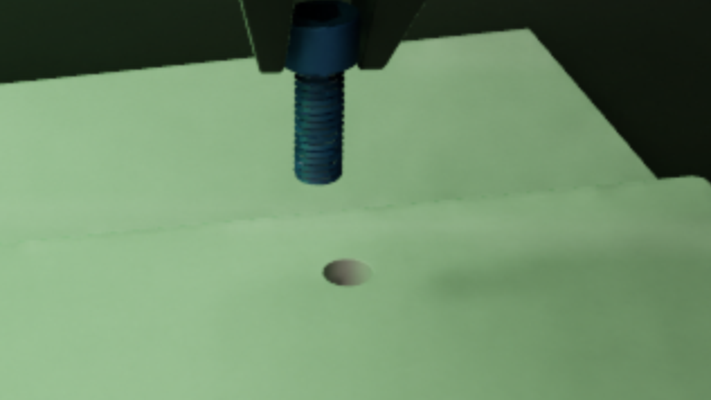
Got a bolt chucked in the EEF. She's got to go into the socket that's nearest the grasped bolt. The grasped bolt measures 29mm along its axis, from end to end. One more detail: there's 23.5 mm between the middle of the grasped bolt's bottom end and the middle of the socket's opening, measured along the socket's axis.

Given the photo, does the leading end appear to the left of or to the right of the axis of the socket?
left

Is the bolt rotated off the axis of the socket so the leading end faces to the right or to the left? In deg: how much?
0°

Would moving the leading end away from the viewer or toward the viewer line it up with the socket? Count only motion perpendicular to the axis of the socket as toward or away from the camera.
away

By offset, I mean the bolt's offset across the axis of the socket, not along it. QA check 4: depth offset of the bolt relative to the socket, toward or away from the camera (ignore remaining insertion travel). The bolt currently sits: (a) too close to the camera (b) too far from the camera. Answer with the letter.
a

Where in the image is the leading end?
[317, 173]

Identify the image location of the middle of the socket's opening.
[347, 271]

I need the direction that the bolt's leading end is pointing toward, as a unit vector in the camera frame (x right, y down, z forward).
[0.10, 0.82, 0.56]

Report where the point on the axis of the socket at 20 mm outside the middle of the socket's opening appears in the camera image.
[349, 178]

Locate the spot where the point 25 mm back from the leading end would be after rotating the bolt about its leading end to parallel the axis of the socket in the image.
[318, 37]

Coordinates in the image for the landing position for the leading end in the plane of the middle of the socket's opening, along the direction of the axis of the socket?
[317, 284]
